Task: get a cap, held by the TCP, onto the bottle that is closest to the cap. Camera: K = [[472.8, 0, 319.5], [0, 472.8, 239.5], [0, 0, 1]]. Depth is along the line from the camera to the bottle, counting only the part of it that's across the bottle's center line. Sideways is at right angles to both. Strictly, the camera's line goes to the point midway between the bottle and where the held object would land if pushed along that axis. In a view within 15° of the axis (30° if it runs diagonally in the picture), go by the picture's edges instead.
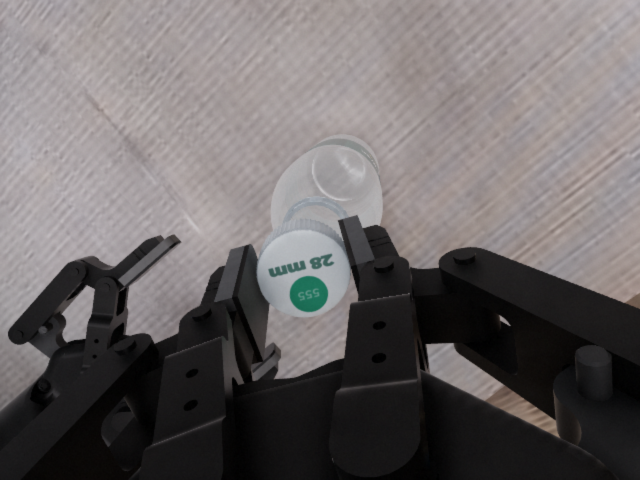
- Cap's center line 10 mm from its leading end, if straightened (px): (299, 271)
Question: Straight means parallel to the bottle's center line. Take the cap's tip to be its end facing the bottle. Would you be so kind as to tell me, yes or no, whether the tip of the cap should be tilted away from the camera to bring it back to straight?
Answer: No
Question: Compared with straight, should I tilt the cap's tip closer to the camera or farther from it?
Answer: Closer to the camera.
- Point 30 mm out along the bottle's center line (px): (302, 263)
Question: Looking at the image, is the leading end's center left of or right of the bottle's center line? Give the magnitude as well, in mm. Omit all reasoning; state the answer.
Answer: 0 mm
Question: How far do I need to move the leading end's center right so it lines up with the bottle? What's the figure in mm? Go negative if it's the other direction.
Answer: 0
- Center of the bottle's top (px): (312, 242)
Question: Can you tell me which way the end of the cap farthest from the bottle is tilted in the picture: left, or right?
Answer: Right
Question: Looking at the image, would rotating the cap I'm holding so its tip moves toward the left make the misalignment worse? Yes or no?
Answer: Yes
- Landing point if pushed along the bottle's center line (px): (315, 238)
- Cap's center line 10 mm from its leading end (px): (303, 270)
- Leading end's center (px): (304, 262)
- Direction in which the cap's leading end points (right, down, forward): [-0.01, -0.24, 0.97]
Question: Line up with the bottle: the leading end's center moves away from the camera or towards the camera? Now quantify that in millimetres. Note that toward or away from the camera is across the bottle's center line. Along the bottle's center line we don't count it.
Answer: 2 mm away
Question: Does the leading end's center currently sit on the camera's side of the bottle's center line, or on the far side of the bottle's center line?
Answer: Camera's side
